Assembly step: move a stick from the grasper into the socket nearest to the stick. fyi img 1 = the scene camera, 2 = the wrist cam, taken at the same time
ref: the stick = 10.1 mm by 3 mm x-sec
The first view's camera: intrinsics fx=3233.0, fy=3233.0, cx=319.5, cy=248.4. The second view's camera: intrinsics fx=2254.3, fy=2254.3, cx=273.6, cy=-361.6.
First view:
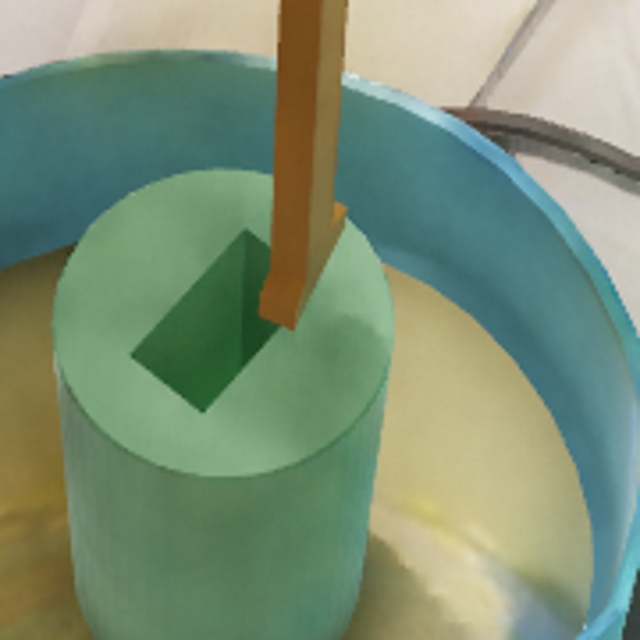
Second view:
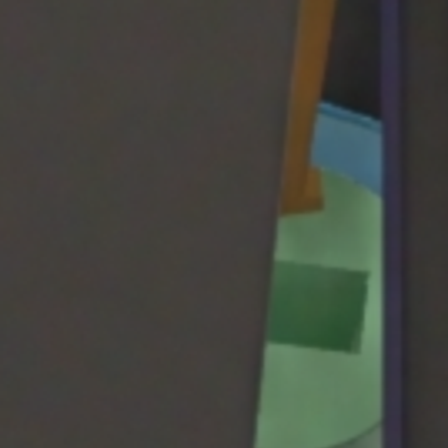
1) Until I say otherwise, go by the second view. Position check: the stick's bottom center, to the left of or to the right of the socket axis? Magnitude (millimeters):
3.0 mm left
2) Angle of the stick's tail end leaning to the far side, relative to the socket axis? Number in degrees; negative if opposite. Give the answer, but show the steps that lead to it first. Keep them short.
Bottom at (267,202)
10 mm back along its center line: (271,162)
If it were straight, that would be at (271,161)
The difference has a component of 1.1 px to the near side
At about 11.04 px/mm, that's 1.1 / 11.04 = 0.1 mm
Its tail end leans asin(0.1 / 10) = 1° that way, so its bottom points to the far side
Answer: -1
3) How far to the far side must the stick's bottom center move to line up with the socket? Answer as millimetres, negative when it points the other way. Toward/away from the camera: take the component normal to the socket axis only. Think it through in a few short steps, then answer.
The second view: bottom at (267,202), socket at (286,303)
The first view: bottom at (302,271), socket at (223,319)
Let g be the gap along the axis, d the offset away from the second view's camera, and s the offset to the right in the second view
s ≈ -3.0 mm
In the second view it looks 8.4 mm out along the axis: 0.3 g + 0.95 d + 0.02 s = 8.4
In the first view it looks 3.9 mm out along the axis: 0.41 g - 0.57 d - 0.71 s = 3.9
Solving: g = 11.6 mm, d = 5.2 mm
Answer: -5.2
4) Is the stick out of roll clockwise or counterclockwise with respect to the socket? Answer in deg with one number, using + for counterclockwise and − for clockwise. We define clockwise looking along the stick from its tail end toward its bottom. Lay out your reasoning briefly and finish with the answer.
Across its bottom, its midline runs from (212,208) to (321,195)
Matched to the socket, that would run from (212,194) to (321,209)
So it's rolled about 15° counterclockwise
Answer: 15
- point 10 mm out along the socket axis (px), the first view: (225,266)
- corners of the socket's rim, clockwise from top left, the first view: (245,227), (320,282), (202,414), (127,356)
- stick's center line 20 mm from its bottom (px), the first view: (309,150)
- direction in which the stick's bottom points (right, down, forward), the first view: [-0.03, 0.44, 0.90]
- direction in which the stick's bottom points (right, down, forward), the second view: [-0.04, 0.55, 0.83]
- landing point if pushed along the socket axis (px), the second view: (262,244)
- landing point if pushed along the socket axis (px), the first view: (297,331)
